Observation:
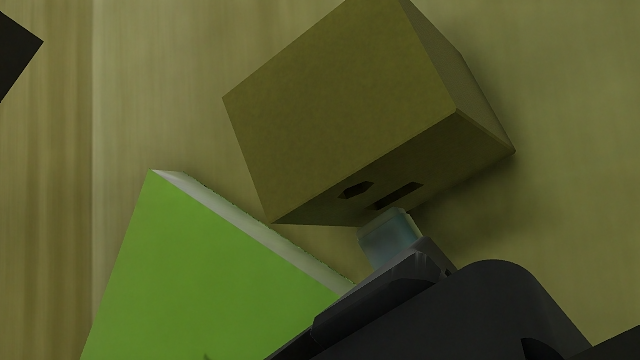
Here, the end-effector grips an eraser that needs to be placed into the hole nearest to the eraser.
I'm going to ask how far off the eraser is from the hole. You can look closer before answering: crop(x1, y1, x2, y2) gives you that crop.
crop(290, 130, 470, 310)
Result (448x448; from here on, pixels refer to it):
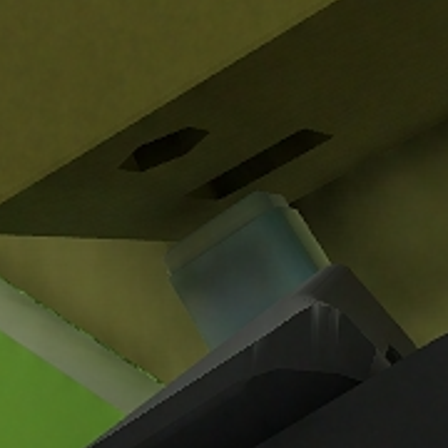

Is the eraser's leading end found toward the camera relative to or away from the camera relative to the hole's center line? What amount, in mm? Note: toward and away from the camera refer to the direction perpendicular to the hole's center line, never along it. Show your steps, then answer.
Leading end at (220, 222), hole at (258, 166)
Gap along the axis ≈ 3.4 mm
Pushed straight in, it lands at (208, 197)
Its miss has a component of 8.4 px away from the camera
Scale that way ≈ 1.98 px/mm
Offset = 8.4 / 1.98 = 4.2 mm
So: 4.2 mm away

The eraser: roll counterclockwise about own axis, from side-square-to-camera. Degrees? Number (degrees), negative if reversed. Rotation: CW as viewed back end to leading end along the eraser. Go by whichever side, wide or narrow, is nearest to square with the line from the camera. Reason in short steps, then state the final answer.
Across its leading end, its midline runs from (170, 256) to (271, 188)
Square to the camera, that would run from (166, 254) to (274, 190)
So it's rolled about 14° counterclockwise
So: 14

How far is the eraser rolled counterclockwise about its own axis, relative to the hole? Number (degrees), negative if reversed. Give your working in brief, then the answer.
Across its leading end, its midline runs from (170, 256) to (271, 188)
Matched to the hole, that would run from (172, 256) to (269, 188)
So it's rolled about 6° clockwise
So: -6

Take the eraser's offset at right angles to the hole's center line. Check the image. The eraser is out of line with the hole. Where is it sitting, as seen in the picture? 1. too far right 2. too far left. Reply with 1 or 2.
2

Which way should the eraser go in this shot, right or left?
It should go right.
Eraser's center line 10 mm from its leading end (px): (263, 294)
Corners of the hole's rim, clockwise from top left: (181, 196), (303, 127), (335, 136), (219, 200)
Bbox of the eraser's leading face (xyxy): [157, 185, 281, 256]
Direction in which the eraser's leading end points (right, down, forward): [-0.48, -0.82, 0.32]
